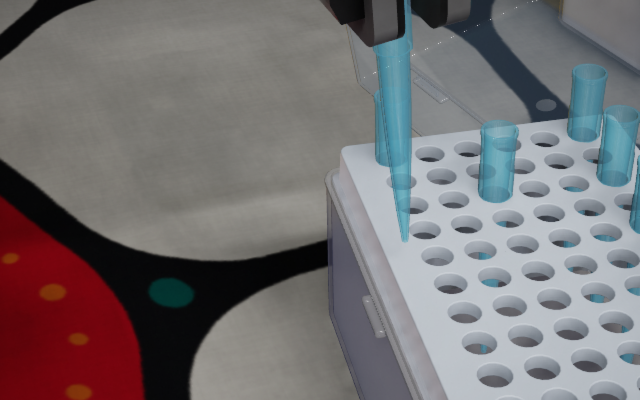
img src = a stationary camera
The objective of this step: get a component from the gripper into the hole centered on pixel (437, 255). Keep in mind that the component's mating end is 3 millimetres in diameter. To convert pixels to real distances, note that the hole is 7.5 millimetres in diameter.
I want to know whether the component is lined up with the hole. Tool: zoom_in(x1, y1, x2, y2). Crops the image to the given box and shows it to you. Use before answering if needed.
zoom_in(290, 110, 520, 340)
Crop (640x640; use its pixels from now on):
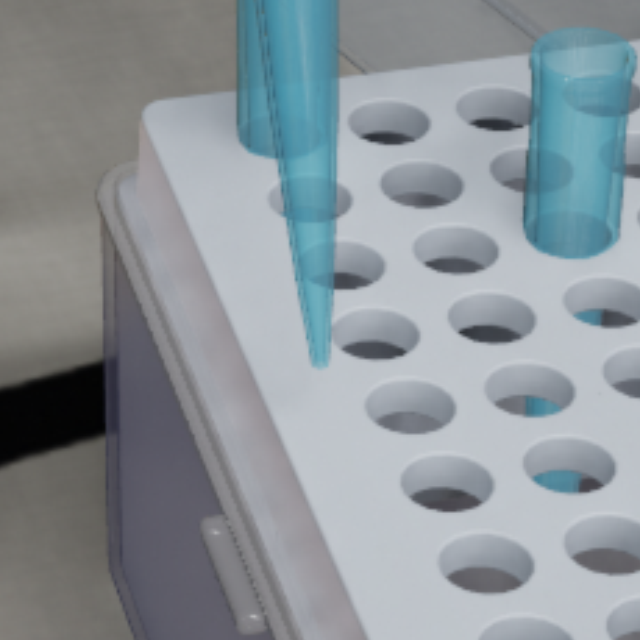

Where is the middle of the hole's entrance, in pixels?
(410, 405)

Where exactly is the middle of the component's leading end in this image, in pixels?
(320, 363)

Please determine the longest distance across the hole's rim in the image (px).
89 px

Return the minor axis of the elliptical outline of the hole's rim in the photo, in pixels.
54 px

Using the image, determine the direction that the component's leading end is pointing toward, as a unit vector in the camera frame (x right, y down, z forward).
[0.09, 0.79, 0.61]

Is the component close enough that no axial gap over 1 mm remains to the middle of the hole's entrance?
no

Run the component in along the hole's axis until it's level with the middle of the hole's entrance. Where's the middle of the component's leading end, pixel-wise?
(317, 432)

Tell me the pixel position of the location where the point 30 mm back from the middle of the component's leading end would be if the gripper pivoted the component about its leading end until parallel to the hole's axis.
(334, 58)

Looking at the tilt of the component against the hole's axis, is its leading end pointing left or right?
right

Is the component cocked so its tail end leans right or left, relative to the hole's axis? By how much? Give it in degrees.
left, 5 deg

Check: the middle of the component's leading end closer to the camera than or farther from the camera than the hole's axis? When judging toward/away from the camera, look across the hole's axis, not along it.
closer

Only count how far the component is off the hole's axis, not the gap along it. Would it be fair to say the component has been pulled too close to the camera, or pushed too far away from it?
pulled

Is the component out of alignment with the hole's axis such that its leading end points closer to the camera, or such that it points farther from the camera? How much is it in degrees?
farther, 2 deg

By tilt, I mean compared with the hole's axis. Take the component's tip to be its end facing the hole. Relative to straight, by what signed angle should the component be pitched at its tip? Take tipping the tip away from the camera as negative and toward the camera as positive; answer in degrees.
+2°

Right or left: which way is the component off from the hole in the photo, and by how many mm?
Left, 7.7 mm

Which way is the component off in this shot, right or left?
It's off to the left.

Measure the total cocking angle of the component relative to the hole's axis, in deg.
5 deg
